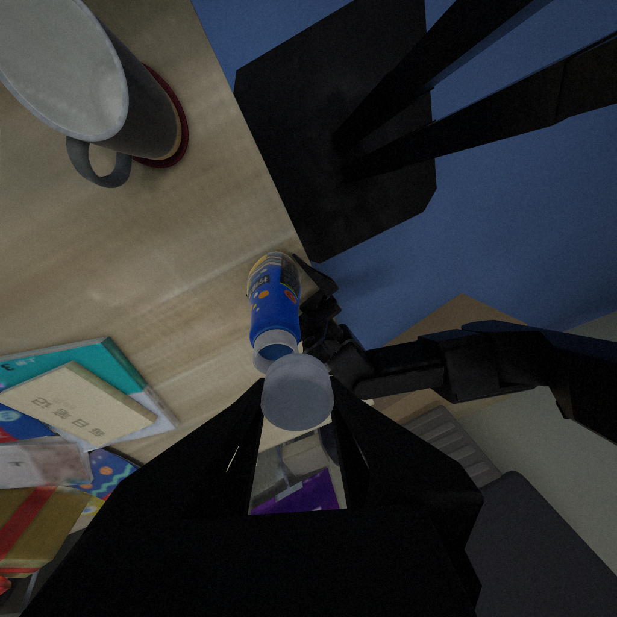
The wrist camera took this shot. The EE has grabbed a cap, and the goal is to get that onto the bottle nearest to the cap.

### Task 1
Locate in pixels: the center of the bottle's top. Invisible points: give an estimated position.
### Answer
[276, 359]
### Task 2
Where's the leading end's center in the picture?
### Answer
[297, 380]
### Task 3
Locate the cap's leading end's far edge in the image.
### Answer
[298, 405]
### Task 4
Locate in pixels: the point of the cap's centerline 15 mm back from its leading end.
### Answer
[297, 398]
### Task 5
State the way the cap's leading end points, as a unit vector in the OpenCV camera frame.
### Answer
[-0.06, -0.33, 0.94]
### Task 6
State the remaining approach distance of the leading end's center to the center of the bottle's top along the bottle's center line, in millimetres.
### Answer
24.2 mm
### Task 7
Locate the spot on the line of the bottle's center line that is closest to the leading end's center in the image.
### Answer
[276, 386]
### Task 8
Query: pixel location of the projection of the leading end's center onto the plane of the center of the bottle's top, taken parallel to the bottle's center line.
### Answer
[293, 354]
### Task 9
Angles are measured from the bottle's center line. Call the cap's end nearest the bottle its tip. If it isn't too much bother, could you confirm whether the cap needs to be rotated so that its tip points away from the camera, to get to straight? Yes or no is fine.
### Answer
No
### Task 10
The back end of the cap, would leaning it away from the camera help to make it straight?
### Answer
Yes
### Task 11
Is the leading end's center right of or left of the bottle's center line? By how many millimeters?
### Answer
13.4 mm right
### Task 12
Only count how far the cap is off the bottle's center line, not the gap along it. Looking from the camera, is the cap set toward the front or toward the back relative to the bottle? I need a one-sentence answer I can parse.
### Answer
It is set toward the front.
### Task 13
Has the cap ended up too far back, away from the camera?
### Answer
No
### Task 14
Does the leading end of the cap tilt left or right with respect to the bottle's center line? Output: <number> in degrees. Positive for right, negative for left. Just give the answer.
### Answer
6
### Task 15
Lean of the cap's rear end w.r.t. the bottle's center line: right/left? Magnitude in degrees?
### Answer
6° left
